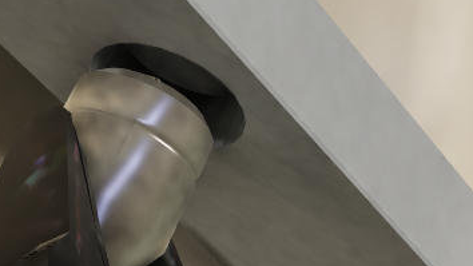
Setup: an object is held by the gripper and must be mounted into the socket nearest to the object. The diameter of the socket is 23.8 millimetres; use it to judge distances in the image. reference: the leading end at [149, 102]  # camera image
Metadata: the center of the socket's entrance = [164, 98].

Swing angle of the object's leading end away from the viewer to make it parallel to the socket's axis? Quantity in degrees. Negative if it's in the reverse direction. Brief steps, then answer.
Leading end at [149, 102]
10 mm back along its center line: [119, 162]
If it were straight, that would be at [121, 160]
The difference has a component of 3.9 px away from the viewer
At about 3.12 px/mm, that's 3.9 / 3.12 = 1.2 mm
Its tail end leans asin(1.2 / 10) = 7° that way, so its leading end points toward the viewer
=> 7

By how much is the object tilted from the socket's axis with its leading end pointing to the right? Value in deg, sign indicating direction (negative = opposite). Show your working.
Leading end at [149, 102]
10 mm back along its center line: [119, 162]
If it were straight, that would be at [121, 160]
The difference has a component of 0.9 px to the left
At about 7.31 px/mm, that's 0.9 / 7.31 = 0.1 mm
Its tail end leans asin(0.1 / 10) = 1° that way, so its leading end points to the right
=> 1

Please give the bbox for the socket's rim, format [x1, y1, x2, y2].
[89, 43, 245, 148]

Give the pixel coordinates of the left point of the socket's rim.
[90, 61]

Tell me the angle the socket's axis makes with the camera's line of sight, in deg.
60°

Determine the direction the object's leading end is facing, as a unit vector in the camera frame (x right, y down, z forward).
[0.45, -0.79, 0.41]

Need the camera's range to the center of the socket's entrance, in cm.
12.9 cm

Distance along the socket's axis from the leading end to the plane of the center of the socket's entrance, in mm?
1.7 mm

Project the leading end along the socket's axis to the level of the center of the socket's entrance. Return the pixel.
[154, 93]

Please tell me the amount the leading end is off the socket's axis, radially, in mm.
1.7 mm
